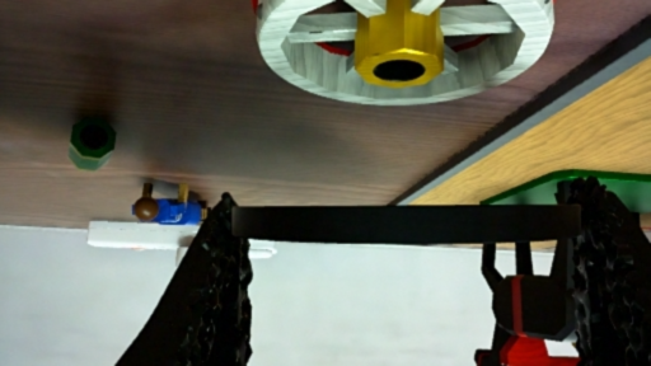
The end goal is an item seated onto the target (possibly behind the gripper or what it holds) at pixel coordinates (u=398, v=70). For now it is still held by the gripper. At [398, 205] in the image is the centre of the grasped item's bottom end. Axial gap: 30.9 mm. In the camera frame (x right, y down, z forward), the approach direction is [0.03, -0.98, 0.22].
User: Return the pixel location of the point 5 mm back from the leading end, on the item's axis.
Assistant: [398, 227]
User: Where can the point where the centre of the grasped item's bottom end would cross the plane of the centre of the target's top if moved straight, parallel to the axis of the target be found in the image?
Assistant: [398, 74]
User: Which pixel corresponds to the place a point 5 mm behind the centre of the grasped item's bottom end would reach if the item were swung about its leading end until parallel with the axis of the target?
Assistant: [398, 227]
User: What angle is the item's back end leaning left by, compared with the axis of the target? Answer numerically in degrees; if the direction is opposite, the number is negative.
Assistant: -1
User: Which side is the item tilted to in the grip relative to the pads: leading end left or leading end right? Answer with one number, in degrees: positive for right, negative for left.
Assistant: 0
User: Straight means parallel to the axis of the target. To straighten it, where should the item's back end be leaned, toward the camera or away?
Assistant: It should be leaned toward the camera.
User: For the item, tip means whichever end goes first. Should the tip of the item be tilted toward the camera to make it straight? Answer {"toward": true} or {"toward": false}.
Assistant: {"toward": false}
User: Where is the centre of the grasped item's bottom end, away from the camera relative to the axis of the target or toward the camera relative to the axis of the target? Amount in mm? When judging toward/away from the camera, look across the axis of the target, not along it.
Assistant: 2.0 mm away
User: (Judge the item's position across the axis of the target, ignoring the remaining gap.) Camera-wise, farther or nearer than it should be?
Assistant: Farther
